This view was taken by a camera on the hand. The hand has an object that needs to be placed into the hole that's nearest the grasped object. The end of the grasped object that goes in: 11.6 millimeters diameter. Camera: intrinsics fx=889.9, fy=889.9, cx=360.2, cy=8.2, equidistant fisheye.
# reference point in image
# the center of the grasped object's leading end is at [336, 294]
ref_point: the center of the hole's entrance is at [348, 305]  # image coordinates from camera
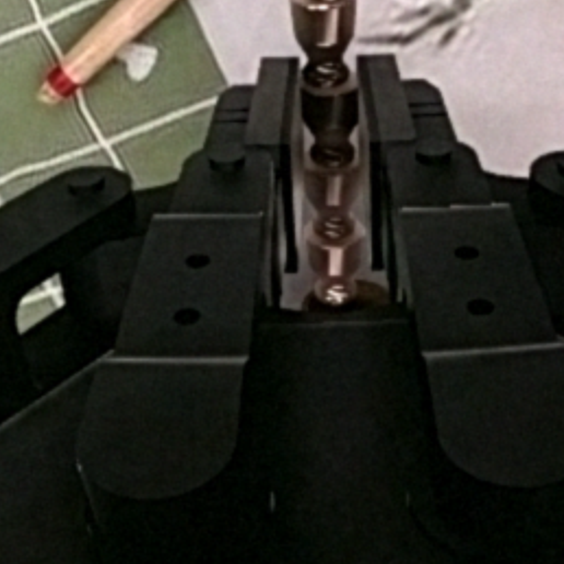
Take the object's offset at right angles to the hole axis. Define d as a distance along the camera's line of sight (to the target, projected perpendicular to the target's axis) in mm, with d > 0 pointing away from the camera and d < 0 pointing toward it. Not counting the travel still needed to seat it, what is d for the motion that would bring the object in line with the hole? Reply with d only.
3.4
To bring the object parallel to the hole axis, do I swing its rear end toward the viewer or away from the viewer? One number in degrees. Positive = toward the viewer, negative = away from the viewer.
-3.3
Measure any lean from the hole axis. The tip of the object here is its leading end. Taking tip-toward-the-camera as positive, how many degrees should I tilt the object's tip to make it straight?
3.3 degrees
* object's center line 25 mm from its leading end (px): [332, 189]
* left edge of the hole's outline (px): [308, 307]
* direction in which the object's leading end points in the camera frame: [0.02, 0.94, 0.34]
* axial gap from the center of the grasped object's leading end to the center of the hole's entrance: 5.5 mm
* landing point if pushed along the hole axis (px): [337, 315]
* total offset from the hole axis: 4.2 mm
